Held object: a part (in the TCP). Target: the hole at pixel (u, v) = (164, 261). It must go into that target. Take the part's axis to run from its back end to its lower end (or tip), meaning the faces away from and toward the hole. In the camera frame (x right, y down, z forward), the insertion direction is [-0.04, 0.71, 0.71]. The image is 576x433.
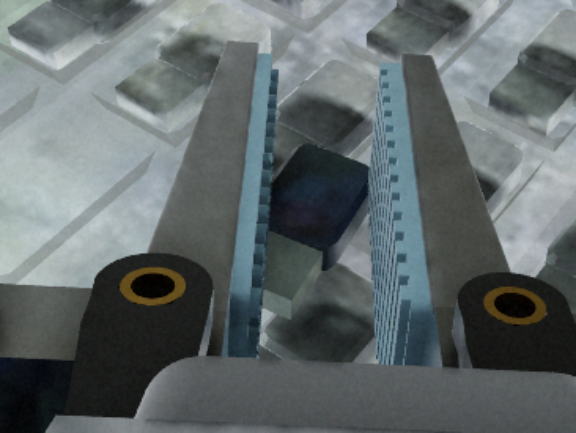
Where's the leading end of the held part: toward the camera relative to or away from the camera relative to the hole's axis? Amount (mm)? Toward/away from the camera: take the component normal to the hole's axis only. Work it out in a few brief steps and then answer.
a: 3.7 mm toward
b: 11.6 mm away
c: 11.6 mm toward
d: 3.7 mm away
Lower end at (298, 242), hole at (164, 261)
Gap along the axis ≈ 5.5 mm
Pushed straight in, it lands at (298, 265)
Its miss has a component of 18.6 px toward the camera
Scale that way ≈ 5.0 px/mm
Offset = 18.6 / 5.0 = 3.7 mm
Answer: a
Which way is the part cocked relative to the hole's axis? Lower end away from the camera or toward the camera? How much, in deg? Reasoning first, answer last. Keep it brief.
If it were straight, the part would be seen about 40° from end-on
It's seen about 41° from end-on
Its back end leans 41 - 40 = 1° away from the camera, so its lower end points toward the camera
Answer: 1° toward
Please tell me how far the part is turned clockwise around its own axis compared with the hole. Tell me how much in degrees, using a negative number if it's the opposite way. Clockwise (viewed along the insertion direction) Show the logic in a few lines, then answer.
Across its lower end, its midline runs from (256, 225) to (340, 259)
Matched to the hole, that would run from (261, 220) to (336, 265)
So it's rolled about 11° counterclockwise
Answer: -11
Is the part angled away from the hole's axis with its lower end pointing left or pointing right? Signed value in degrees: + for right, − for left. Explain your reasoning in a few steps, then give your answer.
Lower end at (298, 242)
10 mm back along its center line: (301, 198)
If it were straight, that would be at (296, 198)
The difference has a component of 4.5 px right
At about 6.84 px/mm, that's 4.5 / 6.84 = 0.7 mm
Its back end leans asin(0.7 / 10) = 4° that way, so its lower end points left
Answer: -4
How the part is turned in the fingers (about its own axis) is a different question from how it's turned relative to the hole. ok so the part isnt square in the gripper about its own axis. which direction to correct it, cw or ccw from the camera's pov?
ccw
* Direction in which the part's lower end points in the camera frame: [-0.10, 0.71, 0.69]
